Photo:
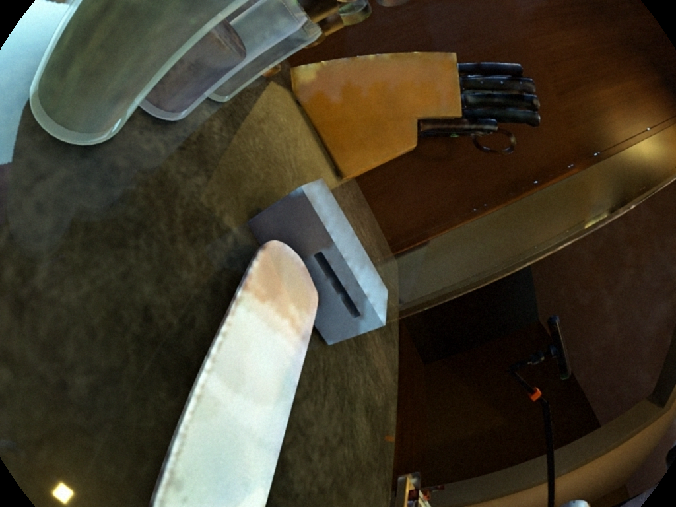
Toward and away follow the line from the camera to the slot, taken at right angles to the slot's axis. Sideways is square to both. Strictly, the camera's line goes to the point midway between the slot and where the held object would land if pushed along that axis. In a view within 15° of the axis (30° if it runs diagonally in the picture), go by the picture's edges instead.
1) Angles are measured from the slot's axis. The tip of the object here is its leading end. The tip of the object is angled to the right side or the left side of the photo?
It is angled to the left side.
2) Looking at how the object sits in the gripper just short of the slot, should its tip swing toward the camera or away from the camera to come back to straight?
Its tip should swing 2° away from the camera.
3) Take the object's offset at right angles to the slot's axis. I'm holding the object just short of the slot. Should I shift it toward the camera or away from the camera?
I should shift it away from the camera.
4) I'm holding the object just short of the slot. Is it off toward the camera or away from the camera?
It's off toward the camera.
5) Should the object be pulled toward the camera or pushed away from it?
pushed
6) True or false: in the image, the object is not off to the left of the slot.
False
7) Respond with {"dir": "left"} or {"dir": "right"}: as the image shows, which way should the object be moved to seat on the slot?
{"dir": "right"}
